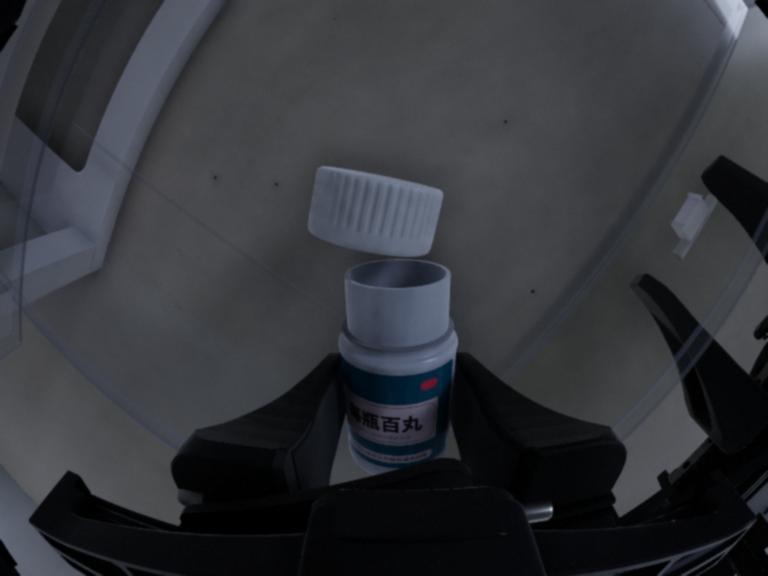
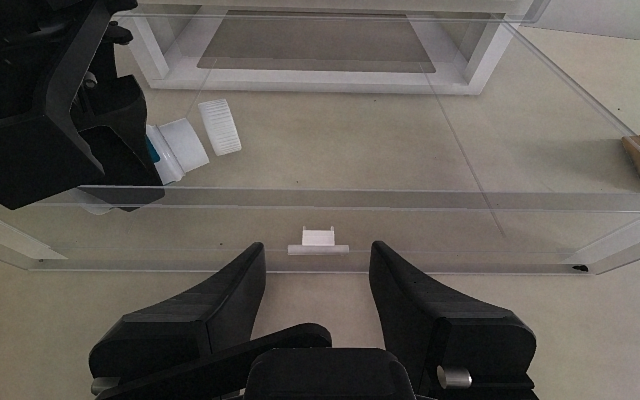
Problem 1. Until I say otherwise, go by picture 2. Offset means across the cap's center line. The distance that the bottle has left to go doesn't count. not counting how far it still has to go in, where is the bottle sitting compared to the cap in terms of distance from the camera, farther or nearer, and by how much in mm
nearer, 9.1 mm
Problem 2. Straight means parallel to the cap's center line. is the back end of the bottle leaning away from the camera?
no
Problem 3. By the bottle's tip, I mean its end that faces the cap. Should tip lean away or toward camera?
toward
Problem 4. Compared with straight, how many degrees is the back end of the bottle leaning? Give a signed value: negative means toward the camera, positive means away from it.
-11°
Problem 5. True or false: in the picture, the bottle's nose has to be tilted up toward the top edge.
False
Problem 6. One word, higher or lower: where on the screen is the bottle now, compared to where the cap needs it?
lower
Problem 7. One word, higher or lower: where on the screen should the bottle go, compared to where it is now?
higher
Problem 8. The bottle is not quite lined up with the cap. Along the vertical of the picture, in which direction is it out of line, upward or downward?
Downward
